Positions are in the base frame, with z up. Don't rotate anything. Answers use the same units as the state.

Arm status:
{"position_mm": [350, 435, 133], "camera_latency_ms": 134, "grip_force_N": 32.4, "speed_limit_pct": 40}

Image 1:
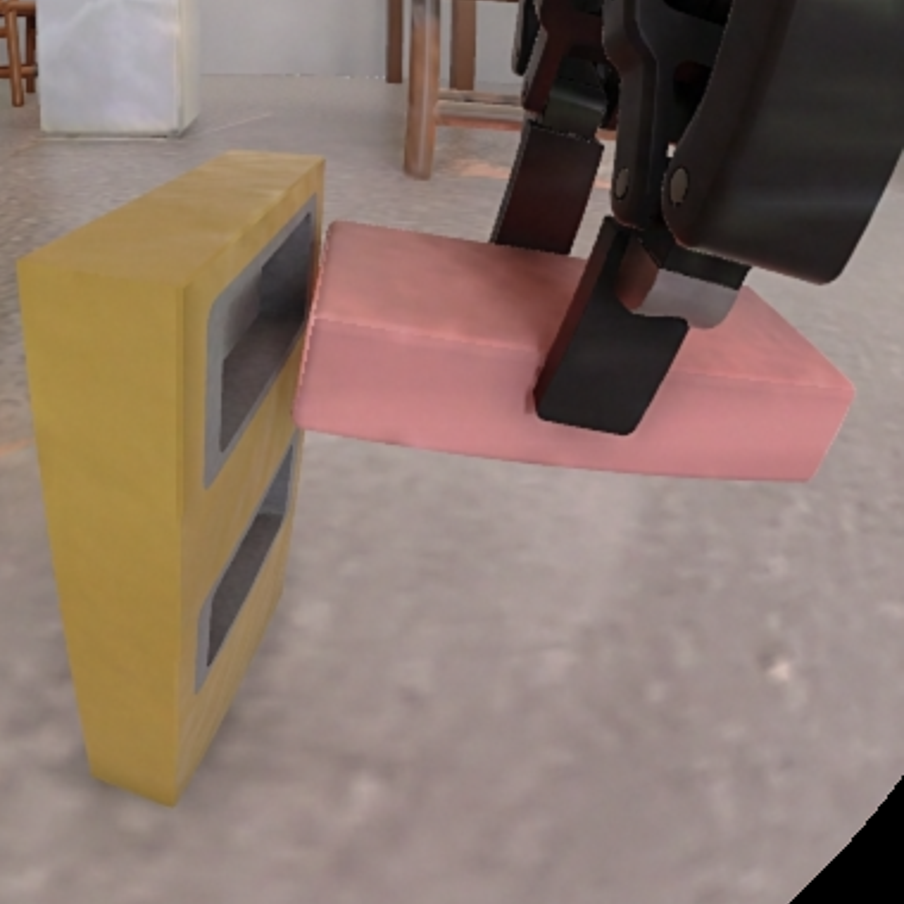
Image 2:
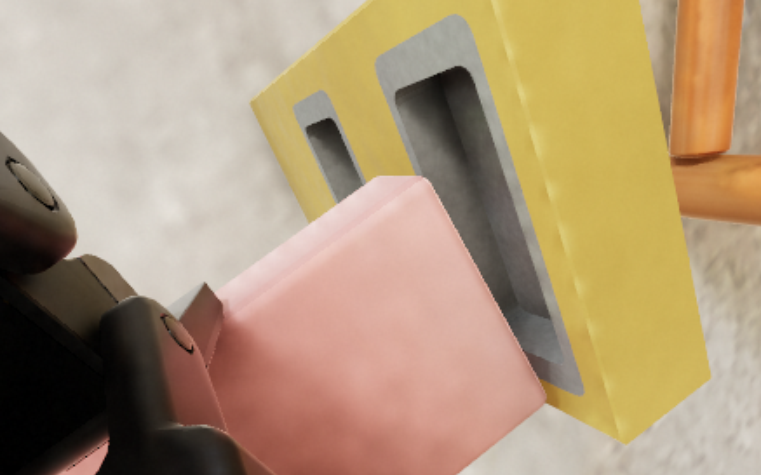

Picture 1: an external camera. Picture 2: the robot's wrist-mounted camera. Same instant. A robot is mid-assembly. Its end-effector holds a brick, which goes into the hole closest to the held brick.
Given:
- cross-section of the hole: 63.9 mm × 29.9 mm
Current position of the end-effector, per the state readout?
[350, 435, 133]
